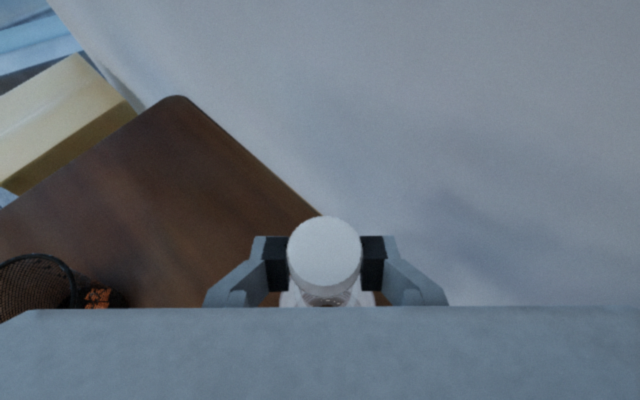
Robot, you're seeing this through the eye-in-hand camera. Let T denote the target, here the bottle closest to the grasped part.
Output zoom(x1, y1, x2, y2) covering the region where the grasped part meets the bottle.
zoom(240, 200, 390, 350)
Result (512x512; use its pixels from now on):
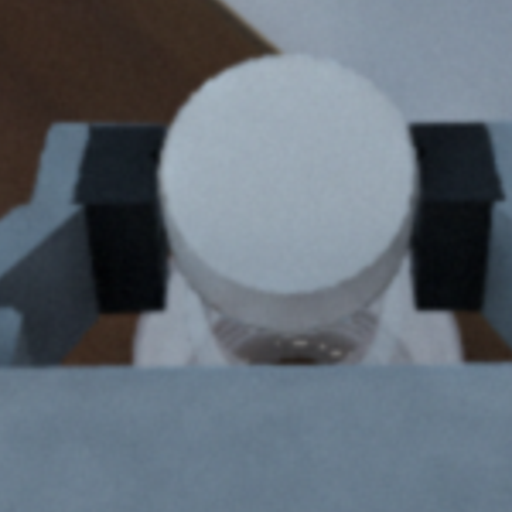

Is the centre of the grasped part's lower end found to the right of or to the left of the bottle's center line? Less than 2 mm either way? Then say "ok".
ok

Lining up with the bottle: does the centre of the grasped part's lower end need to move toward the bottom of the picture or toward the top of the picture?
down
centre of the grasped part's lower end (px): (288, 215)
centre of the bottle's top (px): (293, 300)
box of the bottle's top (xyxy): [183, 195, 402, 415]
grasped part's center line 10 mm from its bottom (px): (288, 190)
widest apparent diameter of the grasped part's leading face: 242 px
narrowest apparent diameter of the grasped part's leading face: 233 px
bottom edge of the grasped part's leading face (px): (289, 338)
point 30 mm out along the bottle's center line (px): (289, 248)
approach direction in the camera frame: [0.03, 0.45, 0.89]

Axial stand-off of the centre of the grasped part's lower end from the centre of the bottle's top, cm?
Can't tell exactly when looking along the axis: roughly 2.70 to 4.60 cm. A look from the side would settle it.
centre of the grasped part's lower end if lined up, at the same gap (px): (289, 249)
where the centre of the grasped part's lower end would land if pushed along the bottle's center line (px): (292, 271)
